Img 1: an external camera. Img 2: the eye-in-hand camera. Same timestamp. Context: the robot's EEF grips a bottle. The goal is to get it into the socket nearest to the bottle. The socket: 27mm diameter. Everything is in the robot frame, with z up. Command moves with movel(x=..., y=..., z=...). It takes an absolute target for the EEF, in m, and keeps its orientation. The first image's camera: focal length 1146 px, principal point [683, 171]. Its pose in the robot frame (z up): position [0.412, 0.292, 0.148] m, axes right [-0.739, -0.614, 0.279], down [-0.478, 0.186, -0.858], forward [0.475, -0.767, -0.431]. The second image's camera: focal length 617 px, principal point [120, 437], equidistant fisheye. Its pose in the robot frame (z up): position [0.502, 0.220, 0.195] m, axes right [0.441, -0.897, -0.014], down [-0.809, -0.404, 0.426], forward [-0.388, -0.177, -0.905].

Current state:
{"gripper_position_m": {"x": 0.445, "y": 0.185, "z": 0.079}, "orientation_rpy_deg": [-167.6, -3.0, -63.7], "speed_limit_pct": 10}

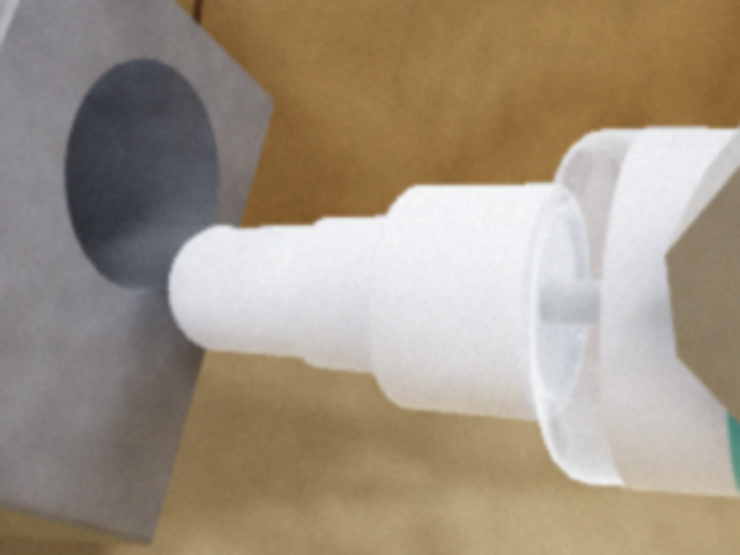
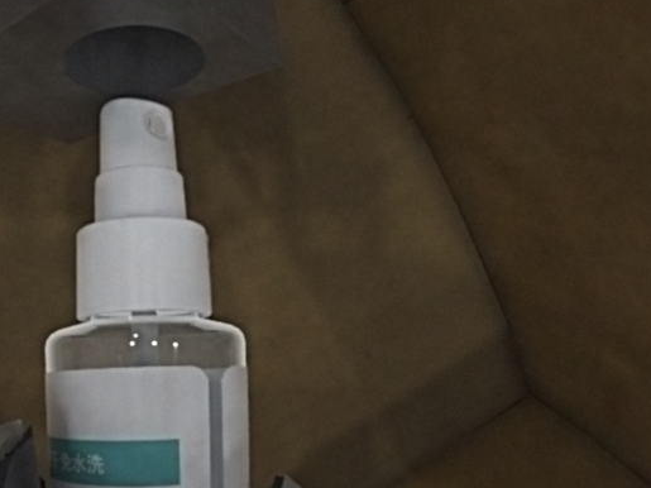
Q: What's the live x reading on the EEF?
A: 0.445 m
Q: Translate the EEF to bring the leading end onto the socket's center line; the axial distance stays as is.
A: movel(x=0.450, y=0.188, z=0.093)
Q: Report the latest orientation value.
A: [-167.6, -3.0, -63.7]
